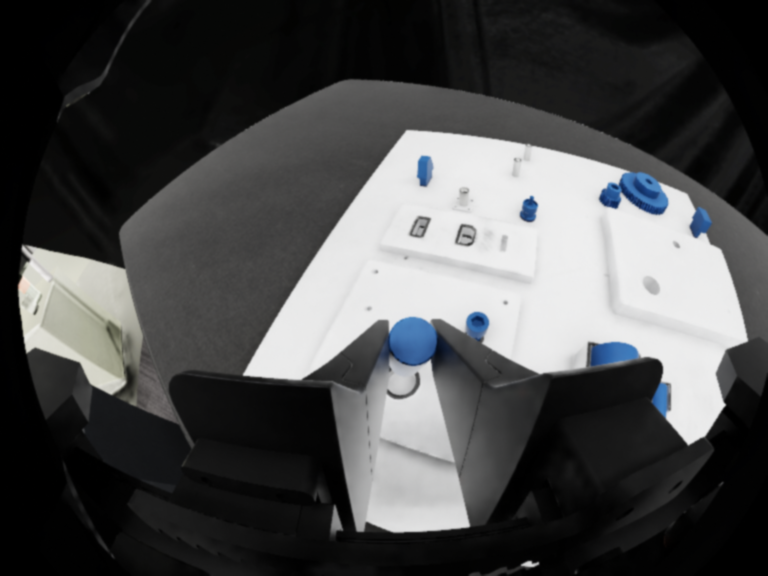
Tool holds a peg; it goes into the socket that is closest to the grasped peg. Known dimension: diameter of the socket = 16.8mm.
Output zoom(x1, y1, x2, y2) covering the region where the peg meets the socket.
zoom(310, 240, 480, 410)
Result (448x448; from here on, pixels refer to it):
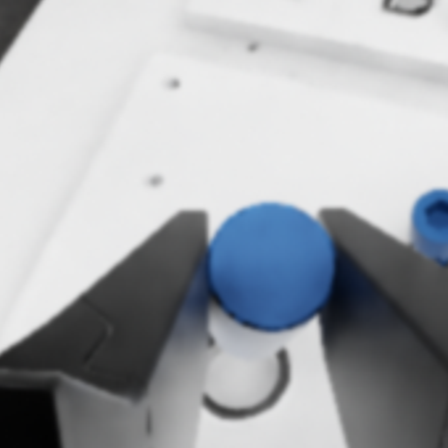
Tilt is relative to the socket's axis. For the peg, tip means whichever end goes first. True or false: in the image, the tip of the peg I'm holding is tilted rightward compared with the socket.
False
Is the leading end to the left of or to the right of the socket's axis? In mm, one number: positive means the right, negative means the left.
+5.2
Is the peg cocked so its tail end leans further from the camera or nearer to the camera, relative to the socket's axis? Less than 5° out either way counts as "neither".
Nearer
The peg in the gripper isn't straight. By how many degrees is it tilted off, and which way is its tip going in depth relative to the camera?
16°, tip away from the camera
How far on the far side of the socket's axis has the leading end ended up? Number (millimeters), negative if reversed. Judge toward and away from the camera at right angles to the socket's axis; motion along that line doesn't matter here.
+0.1
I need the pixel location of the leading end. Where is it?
(251, 317)
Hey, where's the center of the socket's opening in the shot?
(239, 370)
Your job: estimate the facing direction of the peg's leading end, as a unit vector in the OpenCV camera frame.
[0.02, 0.36, 0.93]
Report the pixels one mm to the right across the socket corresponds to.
4.8
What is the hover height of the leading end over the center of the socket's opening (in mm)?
27.1
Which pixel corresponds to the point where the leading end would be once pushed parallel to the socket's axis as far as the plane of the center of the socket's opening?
(262, 363)
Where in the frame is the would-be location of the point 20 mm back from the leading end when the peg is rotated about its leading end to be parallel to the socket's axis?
(240, 270)
